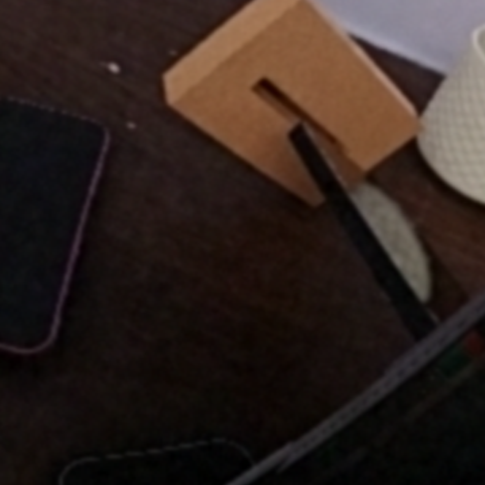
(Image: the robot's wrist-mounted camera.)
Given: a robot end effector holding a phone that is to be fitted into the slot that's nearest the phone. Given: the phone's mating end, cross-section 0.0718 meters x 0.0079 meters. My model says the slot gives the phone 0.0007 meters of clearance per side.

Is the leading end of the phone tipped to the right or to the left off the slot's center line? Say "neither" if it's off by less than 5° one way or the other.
left

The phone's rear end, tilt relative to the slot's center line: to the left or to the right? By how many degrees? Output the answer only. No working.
7° right

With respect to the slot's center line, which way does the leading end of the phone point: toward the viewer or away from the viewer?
away

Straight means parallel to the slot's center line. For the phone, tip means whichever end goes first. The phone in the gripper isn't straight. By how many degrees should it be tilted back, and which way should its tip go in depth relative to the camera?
6°, tip toward the camera

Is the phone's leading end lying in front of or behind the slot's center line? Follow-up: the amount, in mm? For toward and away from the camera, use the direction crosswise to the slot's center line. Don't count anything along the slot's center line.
1 mm in front

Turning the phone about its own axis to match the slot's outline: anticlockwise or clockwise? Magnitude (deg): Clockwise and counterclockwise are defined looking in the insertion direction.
2° clockwise

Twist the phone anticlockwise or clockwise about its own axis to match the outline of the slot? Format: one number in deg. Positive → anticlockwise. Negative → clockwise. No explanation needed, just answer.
-2

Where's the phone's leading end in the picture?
(336, 157)

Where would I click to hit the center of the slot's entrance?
(304, 122)

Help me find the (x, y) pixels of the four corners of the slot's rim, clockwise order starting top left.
(249, 88), (265, 75), (352, 151), (338, 161)

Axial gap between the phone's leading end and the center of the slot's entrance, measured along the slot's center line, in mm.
29 mm

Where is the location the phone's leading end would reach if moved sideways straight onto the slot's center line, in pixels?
(322, 165)

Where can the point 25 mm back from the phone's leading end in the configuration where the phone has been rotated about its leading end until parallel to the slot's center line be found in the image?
(356, 199)

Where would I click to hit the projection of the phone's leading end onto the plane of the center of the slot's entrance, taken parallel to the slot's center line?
(317, 116)
